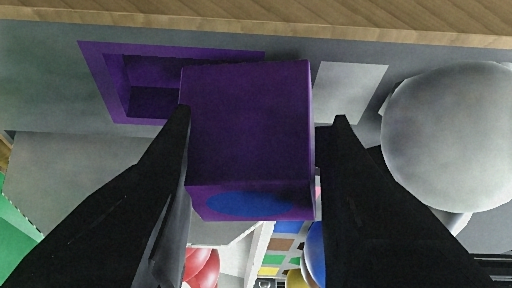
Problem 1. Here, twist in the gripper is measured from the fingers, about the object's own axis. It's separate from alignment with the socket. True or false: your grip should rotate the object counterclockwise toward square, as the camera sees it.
False
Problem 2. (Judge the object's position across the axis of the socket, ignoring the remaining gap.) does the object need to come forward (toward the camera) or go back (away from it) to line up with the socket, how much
back, 5.8 mm
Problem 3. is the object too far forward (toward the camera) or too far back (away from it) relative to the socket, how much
too far forward, 5.8 mm
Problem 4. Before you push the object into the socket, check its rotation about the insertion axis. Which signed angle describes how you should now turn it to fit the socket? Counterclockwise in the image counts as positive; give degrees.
-12°
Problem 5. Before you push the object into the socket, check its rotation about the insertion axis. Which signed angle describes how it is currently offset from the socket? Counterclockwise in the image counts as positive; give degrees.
+12°
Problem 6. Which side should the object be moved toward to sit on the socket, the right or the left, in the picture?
left
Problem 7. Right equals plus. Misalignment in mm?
14.2 mm
